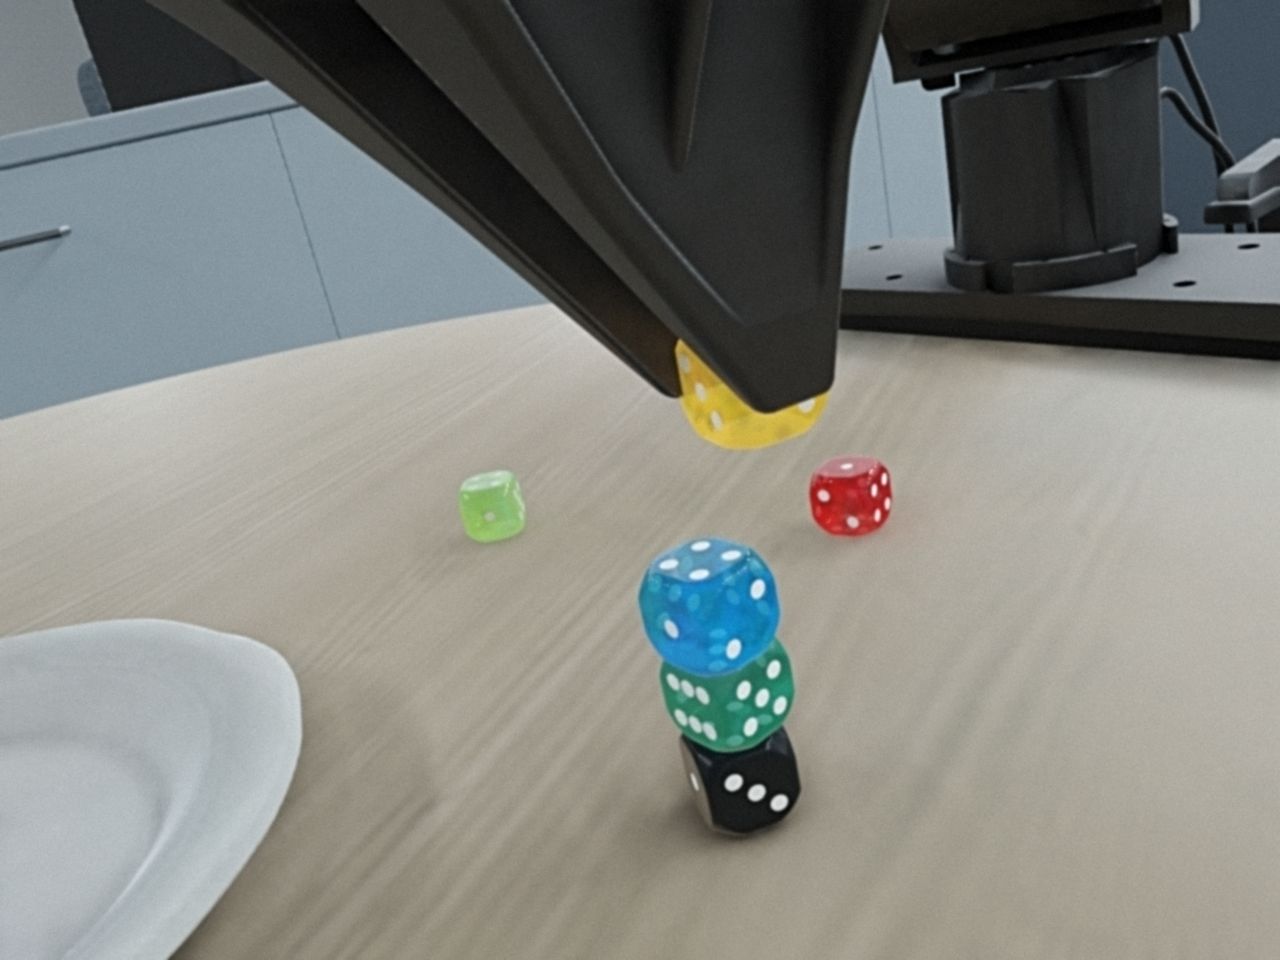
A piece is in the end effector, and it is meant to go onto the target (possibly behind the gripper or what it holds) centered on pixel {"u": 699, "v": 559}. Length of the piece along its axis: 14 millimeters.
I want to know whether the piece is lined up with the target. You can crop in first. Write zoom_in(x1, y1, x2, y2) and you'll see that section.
zoom_in(640, 330, 1150, 840)
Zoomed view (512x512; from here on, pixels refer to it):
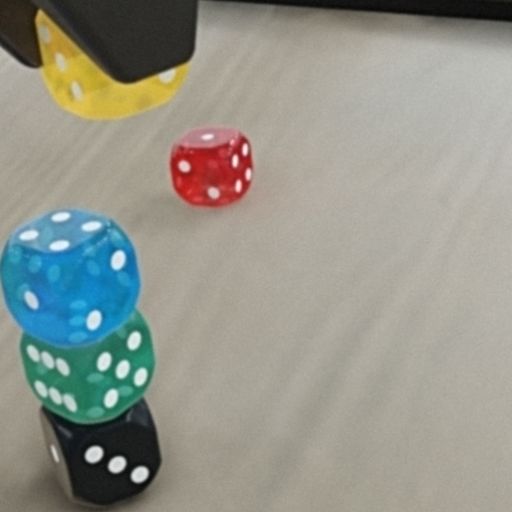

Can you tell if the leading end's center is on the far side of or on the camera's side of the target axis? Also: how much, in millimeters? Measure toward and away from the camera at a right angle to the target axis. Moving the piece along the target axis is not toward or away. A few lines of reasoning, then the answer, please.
Leading end at [119, 99], target at [60, 230]
Gap along the axis ≈ 17.9 mm
Pushed straight on, it lands at [141, 228]
Its miss has a component of 12.7 px towards the camera
Scale that way ≈ 3.38 px/mm
Offset = 12.7 / 3.38 = 3.8 mm
=> Camera's side, 3.8 mm

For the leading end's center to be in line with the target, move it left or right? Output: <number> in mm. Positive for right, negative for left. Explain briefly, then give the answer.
Leading end at [119, 99], target at [60, 230]
Gap along the axis ≈ 17.9 mm
Pushed straight on, it lands at [141, 228]
Its miss has a component of 80.1 px right
Scale that way ≈ 7.68 px/mm
Offset = 80.1 / 7.68 = 10.4 mm
=> -10.4
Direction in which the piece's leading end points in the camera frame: [0.18, 0.91, 0.36]
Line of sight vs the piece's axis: 70 deg
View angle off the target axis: 64 deg
